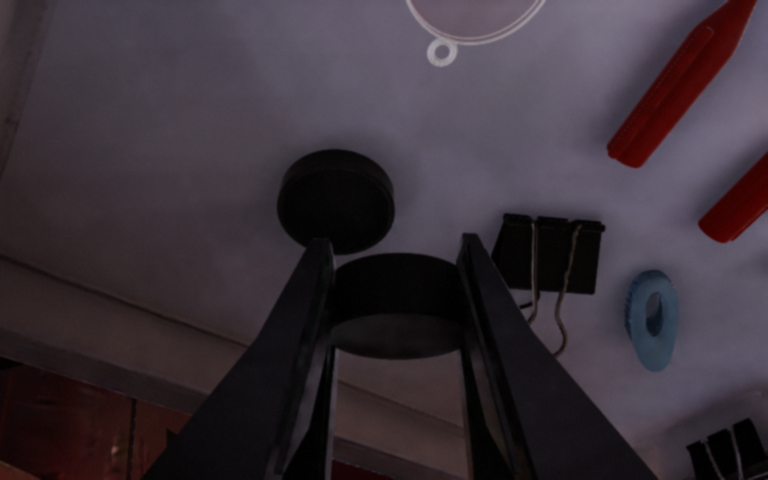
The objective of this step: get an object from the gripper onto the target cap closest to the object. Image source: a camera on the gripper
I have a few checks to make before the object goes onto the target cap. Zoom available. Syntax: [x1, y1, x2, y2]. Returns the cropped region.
[240, 60, 660, 480]
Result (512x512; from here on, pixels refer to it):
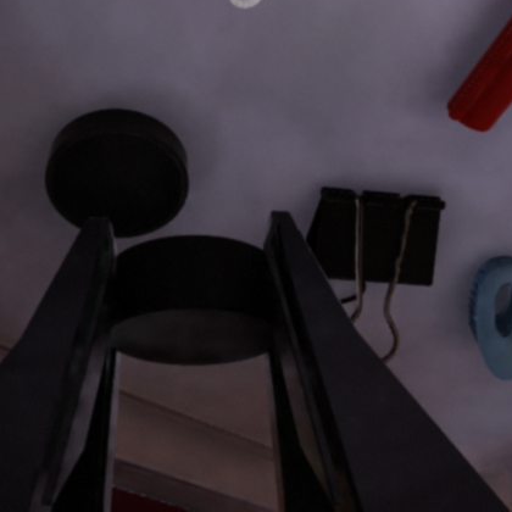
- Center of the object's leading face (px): (192, 273)
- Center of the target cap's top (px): (117, 187)
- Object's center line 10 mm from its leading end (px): (193, 324)
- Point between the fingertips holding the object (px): (193, 244)
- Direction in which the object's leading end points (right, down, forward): [0.01, -0.87, 0.49]

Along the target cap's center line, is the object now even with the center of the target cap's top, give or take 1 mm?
No
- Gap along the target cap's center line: 26.3 mm
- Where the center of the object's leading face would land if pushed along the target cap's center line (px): (188, 183)
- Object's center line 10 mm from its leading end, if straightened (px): (195, 315)

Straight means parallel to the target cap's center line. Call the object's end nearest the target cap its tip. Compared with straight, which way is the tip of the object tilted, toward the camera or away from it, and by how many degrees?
Toward the camera, 18°

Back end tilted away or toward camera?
away

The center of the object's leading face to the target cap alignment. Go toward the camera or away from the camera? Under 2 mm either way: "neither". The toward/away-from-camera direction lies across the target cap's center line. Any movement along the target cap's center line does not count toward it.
neither
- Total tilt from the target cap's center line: 18 degrees
